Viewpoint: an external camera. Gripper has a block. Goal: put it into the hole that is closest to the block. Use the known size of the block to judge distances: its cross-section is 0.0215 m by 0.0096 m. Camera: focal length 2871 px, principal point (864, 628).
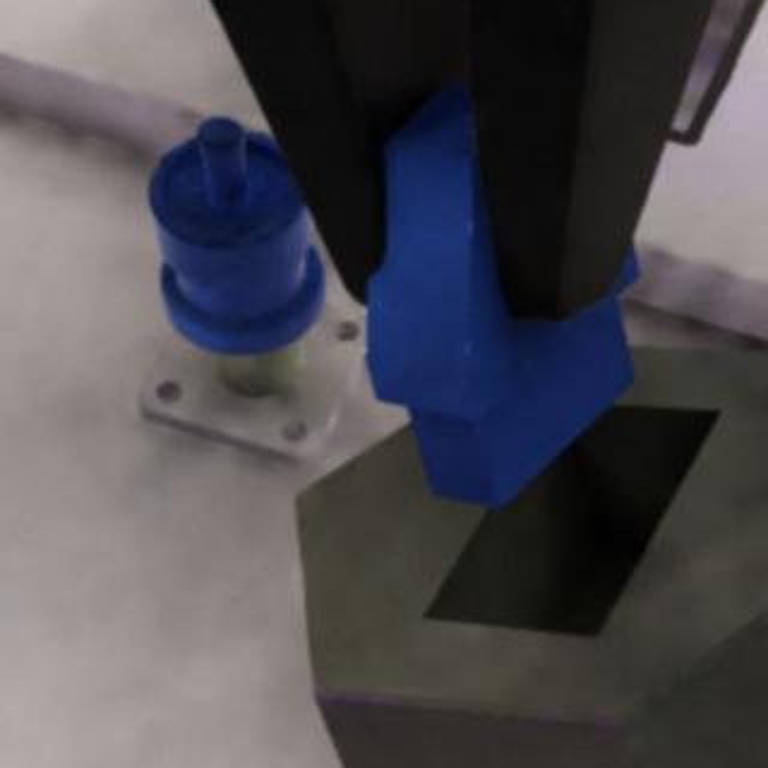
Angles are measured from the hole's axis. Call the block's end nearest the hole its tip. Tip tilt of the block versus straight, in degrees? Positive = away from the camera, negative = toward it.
-5°

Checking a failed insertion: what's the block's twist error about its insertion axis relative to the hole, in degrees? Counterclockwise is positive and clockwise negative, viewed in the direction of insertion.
-10°

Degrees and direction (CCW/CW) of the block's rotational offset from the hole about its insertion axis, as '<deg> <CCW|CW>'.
10 CW

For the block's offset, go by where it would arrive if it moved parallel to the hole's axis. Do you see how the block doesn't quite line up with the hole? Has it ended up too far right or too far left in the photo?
It's ended up too far left.

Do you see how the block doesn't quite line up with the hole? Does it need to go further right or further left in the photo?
It needs to go further right.

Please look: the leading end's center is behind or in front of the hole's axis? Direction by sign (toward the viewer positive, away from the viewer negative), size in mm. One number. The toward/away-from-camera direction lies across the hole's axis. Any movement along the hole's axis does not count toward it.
1.2

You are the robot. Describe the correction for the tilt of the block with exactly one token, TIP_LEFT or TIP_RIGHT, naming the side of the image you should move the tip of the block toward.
TIP_RIGHT

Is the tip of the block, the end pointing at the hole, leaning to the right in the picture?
No

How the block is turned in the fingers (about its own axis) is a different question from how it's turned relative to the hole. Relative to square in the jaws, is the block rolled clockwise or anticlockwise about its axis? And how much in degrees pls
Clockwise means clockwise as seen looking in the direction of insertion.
Clockwise, 9 degrees

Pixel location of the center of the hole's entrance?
(573, 512)

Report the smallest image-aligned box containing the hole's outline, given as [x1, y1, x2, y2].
[417, 401, 721, 637]

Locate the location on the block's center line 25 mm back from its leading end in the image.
(462, 137)

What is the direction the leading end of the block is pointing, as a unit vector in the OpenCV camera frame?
[0.14, 0.80, 0.58]

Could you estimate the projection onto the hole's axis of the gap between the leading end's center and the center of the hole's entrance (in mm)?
8.8 mm

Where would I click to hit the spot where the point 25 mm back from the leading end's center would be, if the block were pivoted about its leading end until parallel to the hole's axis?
(445, 155)

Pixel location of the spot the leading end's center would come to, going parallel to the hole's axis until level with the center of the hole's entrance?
(563, 525)
